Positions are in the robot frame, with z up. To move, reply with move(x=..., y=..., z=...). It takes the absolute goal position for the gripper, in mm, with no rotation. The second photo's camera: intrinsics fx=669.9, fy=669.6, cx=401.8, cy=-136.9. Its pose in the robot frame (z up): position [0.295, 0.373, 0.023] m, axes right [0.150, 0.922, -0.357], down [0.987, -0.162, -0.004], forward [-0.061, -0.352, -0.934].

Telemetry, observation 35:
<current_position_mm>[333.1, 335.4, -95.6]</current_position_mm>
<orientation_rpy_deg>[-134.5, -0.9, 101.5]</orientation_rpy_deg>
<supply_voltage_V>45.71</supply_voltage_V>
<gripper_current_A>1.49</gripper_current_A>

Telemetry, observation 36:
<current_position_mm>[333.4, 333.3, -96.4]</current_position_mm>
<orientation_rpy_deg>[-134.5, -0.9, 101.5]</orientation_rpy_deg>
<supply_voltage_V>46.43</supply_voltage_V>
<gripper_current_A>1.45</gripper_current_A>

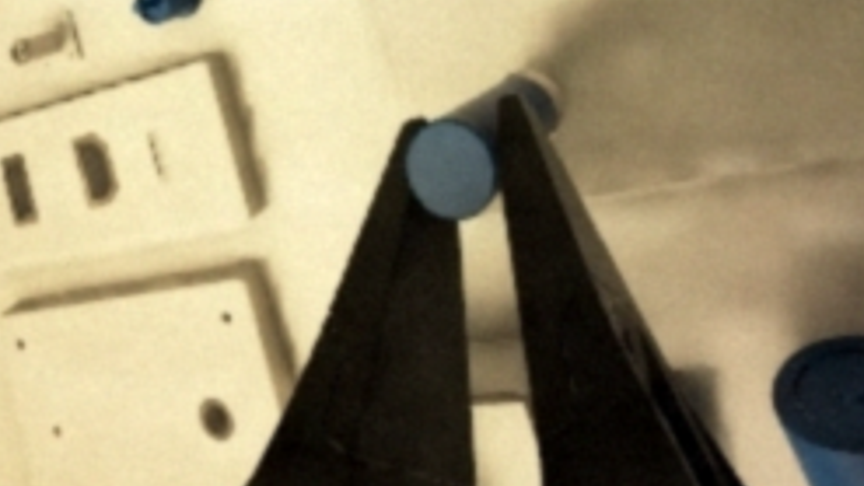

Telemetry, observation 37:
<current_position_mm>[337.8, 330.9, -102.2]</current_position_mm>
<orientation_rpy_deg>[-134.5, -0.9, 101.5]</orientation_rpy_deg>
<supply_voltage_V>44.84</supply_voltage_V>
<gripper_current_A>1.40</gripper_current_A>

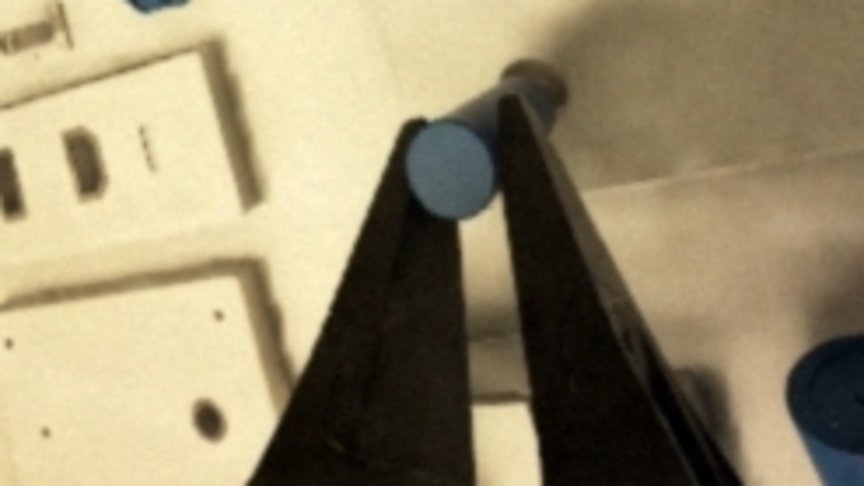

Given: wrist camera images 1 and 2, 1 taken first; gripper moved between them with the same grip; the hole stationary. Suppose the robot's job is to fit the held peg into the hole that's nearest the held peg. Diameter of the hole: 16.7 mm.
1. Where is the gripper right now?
[337.8, 330.9, -102.2]
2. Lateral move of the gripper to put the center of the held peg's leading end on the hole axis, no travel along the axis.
move(x=335.1, y=332.9, z=-102.2)
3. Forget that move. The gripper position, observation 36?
[333.4, 333.3, -96.4]
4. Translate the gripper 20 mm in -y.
move(x=337.8, y=310.9, z=-102.2)
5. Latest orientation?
[-134.5, -0.9, 101.5]
